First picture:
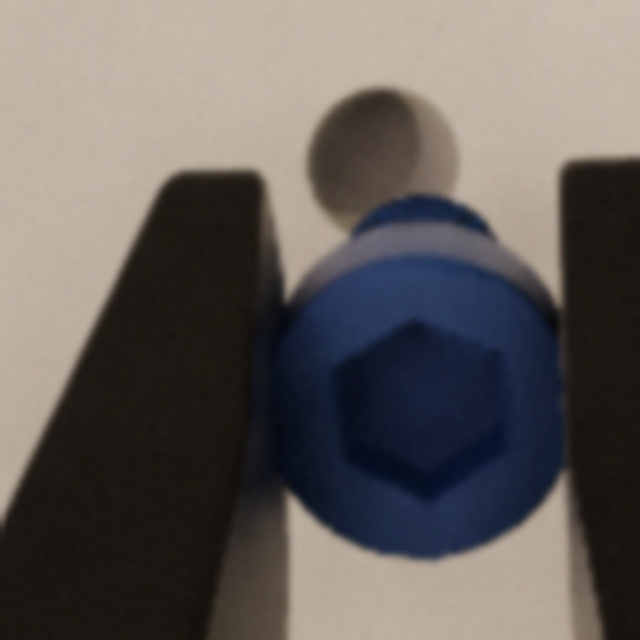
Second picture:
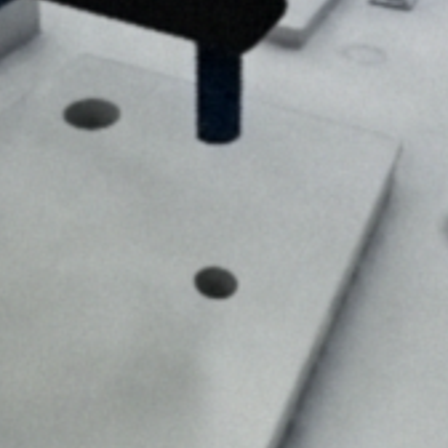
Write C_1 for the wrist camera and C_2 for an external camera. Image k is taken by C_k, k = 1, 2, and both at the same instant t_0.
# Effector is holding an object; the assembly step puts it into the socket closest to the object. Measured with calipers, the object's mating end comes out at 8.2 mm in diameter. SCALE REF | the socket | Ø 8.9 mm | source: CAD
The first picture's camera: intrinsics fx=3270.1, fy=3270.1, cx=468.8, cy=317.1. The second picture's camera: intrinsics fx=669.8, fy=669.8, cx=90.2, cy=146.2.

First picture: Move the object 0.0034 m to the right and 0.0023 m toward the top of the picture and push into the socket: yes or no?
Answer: No. Tilt the object's rear end 9° to the right and 4° toward the top of the picture, pivoting on its leading end. Then make that move, and slide it straight in.
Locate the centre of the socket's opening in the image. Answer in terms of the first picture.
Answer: [383, 164]
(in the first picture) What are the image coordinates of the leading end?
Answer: [422, 275]
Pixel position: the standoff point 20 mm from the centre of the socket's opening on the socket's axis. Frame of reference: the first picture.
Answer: [439, 197]
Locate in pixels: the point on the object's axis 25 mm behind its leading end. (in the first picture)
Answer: [420, 394]
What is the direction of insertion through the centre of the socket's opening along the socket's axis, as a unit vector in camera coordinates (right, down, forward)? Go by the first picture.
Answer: [-0.17, -0.13, 0.98]
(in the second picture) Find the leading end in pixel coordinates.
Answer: [218, 135]
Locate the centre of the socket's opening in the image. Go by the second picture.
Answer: [216, 282]
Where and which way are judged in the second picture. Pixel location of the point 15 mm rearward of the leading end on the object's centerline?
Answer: [218, 58]
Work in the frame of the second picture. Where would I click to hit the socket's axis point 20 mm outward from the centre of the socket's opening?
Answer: [224, 210]
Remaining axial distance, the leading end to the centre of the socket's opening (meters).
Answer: 0.0353 m
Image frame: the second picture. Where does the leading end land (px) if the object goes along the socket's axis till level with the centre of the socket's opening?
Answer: [204, 270]
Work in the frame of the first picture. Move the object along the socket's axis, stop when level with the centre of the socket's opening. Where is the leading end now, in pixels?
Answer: [327, 203]
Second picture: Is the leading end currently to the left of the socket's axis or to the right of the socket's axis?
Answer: Left
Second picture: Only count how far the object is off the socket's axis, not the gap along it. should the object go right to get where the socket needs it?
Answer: yes
